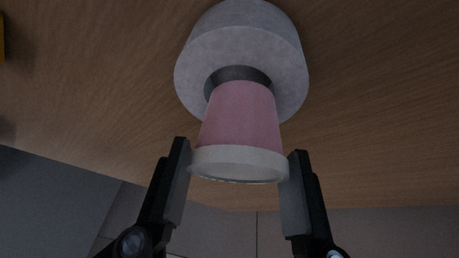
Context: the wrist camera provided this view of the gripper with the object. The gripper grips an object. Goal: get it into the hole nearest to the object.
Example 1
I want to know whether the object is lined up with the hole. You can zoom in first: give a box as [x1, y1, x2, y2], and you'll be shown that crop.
[150, 30, 360, 240]
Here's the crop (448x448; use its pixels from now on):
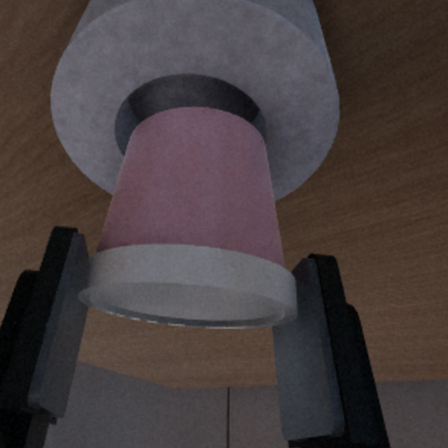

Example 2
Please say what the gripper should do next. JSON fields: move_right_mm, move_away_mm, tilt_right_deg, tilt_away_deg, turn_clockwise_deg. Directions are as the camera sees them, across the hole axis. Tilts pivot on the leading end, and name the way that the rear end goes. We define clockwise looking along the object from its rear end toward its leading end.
{"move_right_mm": -2.7, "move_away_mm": -0.9, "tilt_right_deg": -1, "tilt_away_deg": -9, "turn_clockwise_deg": 0}
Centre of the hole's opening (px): x=189, y=141
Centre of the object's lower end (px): x=196, y=154
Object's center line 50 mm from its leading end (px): x=185, y=310
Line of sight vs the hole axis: 44 degrees
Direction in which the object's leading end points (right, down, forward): [0.09, -0.90, 0.44]
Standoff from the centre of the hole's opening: 4.8 mm
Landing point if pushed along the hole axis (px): x=196, y=144
